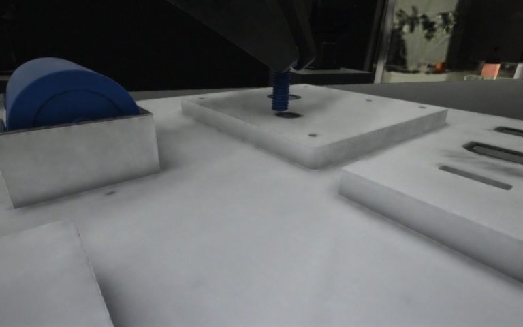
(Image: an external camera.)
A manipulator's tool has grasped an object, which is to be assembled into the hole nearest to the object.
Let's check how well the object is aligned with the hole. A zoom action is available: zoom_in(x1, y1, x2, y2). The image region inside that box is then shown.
zoom_in(220, 40, 320, 140)
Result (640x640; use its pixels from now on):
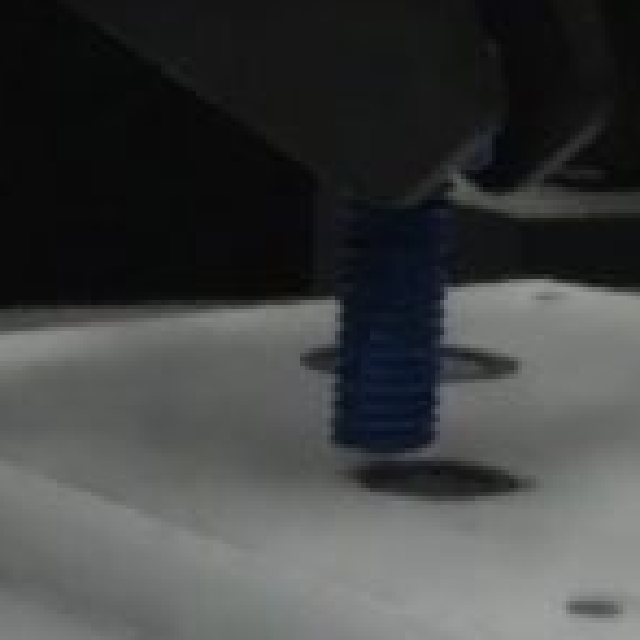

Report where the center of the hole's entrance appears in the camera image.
(436, 478)

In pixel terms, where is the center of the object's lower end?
(382, 441)

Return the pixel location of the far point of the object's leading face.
(384, 430)

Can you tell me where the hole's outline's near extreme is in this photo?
(436, 492)

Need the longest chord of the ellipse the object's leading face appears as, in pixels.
107 px

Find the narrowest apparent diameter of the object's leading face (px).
22 px

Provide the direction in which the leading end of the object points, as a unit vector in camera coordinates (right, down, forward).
[-0.04, 0.92, 0.38]

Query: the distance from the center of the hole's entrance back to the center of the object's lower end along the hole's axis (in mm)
3 mm

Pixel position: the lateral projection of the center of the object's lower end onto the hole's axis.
(438, 445)

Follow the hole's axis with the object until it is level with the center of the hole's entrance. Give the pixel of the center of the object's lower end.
(381, 474)

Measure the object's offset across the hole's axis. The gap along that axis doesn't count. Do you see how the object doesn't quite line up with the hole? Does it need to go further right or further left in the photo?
It needs to go further right.

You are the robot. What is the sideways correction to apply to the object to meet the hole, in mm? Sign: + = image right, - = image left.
+4 mm

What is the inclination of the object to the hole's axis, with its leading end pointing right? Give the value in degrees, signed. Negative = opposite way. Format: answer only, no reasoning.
-1.1

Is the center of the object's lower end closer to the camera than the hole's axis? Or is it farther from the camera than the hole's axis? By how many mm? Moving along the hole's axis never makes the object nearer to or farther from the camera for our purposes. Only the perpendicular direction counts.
farther, 1 mm

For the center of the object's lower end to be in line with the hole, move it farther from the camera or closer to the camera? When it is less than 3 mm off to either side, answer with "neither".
neither
